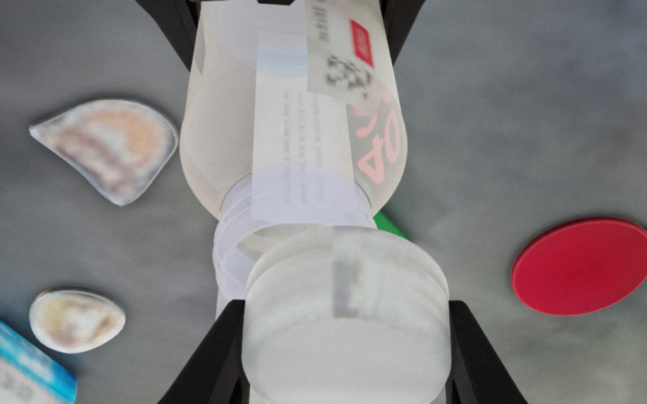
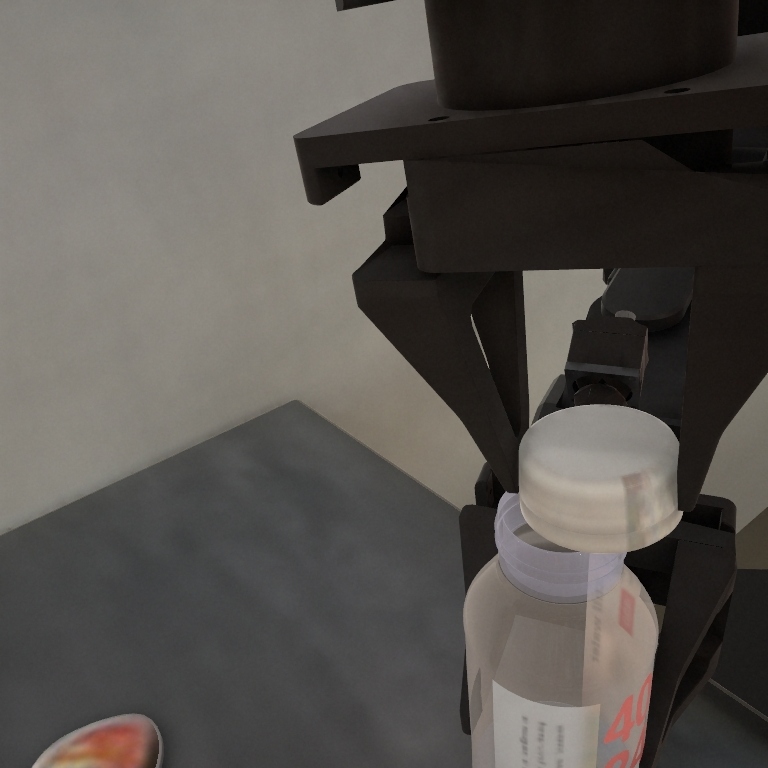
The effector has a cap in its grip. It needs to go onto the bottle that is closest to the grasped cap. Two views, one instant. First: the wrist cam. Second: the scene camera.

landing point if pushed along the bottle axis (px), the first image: (345, 275)
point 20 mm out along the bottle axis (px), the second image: (562, 451)
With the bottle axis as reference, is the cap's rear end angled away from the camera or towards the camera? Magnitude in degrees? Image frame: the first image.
1° towards
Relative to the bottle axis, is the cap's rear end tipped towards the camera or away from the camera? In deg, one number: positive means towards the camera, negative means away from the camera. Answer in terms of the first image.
1
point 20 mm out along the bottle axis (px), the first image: (299, 355)
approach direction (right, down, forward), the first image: [-0.04, -0.68, 0.73]
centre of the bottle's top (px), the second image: (560, 510)
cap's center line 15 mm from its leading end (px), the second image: (597, 457)
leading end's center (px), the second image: (599, 503)
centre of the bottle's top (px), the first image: (297, 277)
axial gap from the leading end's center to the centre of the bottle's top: 5.0 mm
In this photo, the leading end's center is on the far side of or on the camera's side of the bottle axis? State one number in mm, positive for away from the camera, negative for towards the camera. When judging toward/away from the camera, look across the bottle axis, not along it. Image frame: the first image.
0.4
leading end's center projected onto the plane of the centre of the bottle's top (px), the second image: (598, 518)
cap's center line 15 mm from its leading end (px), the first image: (345, 352)
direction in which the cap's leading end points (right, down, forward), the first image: [0.04, -0.67, 0.74]
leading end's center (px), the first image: (347, 293)
